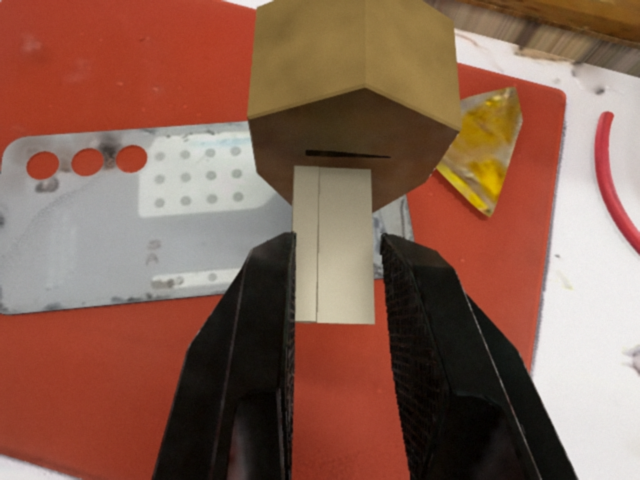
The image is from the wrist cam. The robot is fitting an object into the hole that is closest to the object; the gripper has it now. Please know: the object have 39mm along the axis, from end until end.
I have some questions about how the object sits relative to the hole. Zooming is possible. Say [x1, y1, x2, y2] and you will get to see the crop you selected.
[200, 60, 500, 360]
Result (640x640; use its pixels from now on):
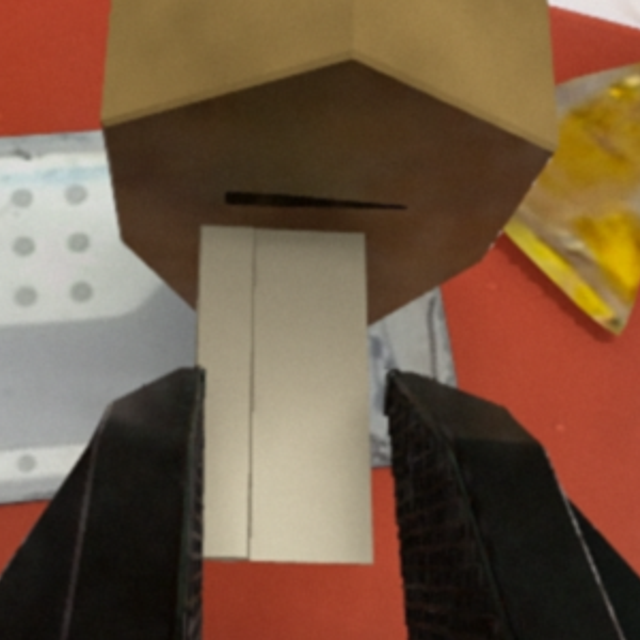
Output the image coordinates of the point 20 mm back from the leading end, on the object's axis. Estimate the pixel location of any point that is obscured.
(281, 390)
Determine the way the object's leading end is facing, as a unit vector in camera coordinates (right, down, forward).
[0.02, -0.94, 0.33]
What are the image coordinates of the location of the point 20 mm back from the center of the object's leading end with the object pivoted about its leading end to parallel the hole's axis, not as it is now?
(279, 392)
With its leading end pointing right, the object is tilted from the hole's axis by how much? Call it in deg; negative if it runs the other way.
-1
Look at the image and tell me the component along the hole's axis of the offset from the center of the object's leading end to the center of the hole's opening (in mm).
1.9
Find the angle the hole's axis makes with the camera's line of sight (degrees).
62
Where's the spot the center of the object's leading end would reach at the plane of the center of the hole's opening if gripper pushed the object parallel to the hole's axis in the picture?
(283, 215)
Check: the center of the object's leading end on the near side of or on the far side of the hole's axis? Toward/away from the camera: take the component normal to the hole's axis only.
Far side
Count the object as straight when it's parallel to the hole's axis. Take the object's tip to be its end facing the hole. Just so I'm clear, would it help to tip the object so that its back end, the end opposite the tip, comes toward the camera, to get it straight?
No
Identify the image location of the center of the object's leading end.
(282, 230)
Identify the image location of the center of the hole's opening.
(316, 202)
